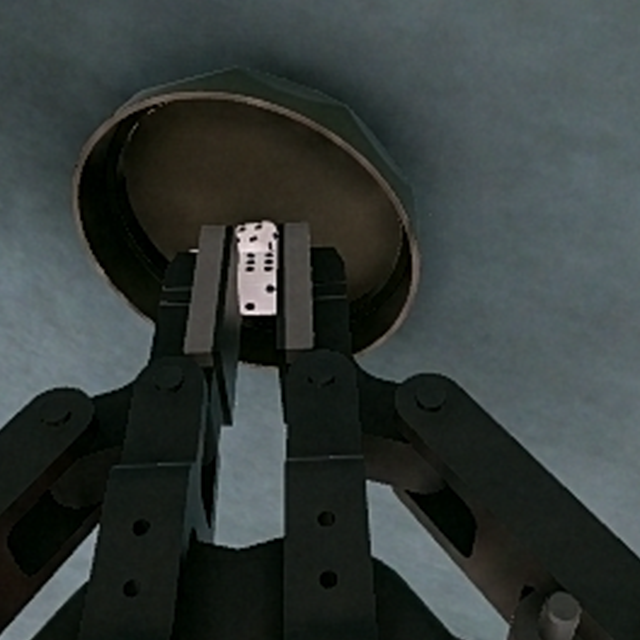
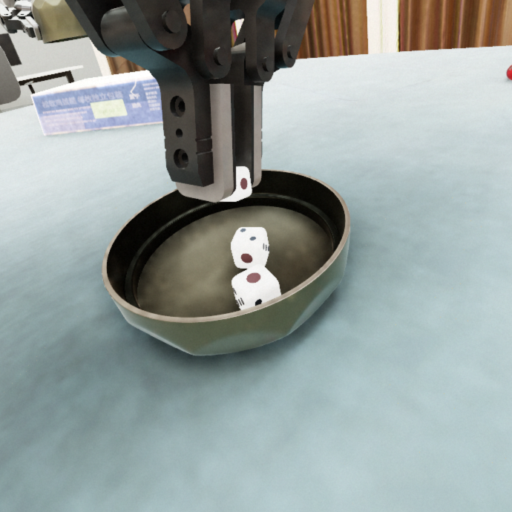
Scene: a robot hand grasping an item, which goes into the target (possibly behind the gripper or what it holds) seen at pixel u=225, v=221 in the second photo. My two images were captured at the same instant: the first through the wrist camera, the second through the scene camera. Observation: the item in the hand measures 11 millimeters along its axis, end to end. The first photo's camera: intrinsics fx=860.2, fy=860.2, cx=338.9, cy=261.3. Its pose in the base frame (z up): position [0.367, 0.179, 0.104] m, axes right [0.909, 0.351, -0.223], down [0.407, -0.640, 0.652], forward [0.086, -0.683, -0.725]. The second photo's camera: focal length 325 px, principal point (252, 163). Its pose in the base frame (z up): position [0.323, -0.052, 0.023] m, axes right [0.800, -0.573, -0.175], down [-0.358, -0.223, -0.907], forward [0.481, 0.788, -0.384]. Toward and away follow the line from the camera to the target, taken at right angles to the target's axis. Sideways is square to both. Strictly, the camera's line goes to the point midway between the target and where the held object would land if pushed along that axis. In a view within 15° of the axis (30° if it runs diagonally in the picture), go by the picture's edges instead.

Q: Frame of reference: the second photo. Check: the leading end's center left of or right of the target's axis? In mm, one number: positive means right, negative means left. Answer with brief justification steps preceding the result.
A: Leading end at (233, 199), target at (225, 221)
Gap along the axis ≈ 5.1 mm
Pushed straight in, it lands at (236, 211)
Its miss has a component of 12.5 px right
Scale that way ≈ 2.84 px/mm
Offset = 12.5 / 2.84 = 4.4 mm
So: 4.4

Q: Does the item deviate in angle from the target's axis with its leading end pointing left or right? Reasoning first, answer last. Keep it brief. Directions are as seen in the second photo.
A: Leading end at (233, 199)
10 mm back along its center line: (229, 171)
If it were straight, that would be at (228, 173)
The difference has a component of 2.5 px right
At about 2.88 px/mm, that's 2.5 / 2.88 = 0.9 mm
Its rear end leans asin(0.9 / 10) = 5° that way, so its leading end points left
So: left

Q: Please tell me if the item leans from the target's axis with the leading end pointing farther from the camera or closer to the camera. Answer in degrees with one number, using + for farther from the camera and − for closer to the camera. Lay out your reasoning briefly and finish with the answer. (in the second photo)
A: Leading end at (233, 199)
10 mm back along its center line: (229, 171)
If it were straight, that would be at (228, 173)
The difference has a component of 3.1 px farther from the camera
At about 1.14 px/mm, that's 3.1 / 1.14 = 2.7 mm
Its rear end leans asin(2.7 / 10) = 16° that way, so its leading end points closer to the camera
So: -16

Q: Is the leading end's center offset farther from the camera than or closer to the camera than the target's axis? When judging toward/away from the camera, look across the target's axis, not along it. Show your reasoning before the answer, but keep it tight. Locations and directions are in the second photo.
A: The second photo: leading end at (233, 199), target at (225, 221)
The first photo: leading end at (262, 268), target at (241, 249)
Let g be the gap along the axis, d the offset away from the second photo's camera, and s the offset to the right in the second photo
s ≈ 4.4 mm
In the second photo it looks 6.8 mm out along the axis: 0.85 g + 0.52 d - 0.01 s = 6.8
In the first photo it looks 1.7 mm out along the axis: 0.71 g - 0.65 d + 0.28 s = 1.7
Solving: g = 5.1 mm, d = 4.8 mm
So: farther

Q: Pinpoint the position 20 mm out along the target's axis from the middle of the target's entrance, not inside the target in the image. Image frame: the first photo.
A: (212, 310)

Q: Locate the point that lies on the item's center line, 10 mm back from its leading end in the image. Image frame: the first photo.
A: (260, 294)

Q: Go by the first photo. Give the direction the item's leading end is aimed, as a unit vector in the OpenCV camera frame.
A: [-0.04, -0.57, 0.82]

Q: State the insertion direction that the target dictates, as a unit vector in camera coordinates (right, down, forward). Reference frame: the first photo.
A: [0.22, -0.65, 0.73]

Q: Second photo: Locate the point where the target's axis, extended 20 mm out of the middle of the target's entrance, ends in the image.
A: (213, 169)

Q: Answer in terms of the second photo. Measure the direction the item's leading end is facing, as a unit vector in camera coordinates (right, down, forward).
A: [0.13, 0.99, 0.11]

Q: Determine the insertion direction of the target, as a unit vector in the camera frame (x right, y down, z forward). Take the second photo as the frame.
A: [0.18, 0.91, 0.38]

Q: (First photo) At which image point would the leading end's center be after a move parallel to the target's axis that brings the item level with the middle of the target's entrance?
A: (268, 253)

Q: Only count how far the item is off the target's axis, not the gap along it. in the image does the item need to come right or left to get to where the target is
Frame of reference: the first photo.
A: left

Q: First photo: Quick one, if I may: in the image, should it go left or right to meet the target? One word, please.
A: left
